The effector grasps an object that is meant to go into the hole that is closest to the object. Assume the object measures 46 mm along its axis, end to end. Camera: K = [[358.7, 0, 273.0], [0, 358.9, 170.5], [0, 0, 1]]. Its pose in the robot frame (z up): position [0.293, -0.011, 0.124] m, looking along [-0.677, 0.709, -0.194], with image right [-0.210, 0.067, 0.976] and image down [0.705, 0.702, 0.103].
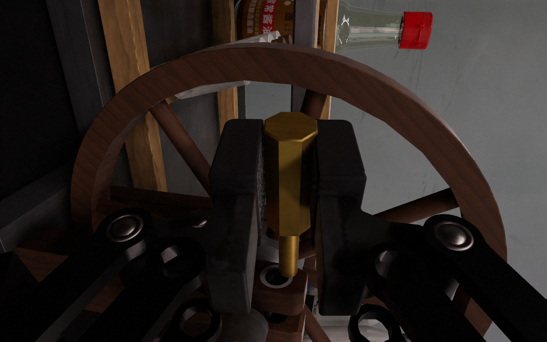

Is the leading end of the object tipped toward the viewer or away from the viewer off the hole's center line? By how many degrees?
13° away
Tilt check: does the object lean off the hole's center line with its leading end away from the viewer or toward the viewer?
away
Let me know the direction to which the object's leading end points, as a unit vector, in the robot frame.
[0.11, 0.99, -0.03]
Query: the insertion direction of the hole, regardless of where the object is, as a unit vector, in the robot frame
[0.33, 0.94, 0.03]
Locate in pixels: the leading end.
[288, 271]
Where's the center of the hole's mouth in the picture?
[276, 276]
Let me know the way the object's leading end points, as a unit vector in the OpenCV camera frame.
[0.02, 0.77, 0.64]
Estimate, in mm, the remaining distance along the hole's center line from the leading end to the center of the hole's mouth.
1.9 mm
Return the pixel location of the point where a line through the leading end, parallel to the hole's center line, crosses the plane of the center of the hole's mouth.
[288, 277]
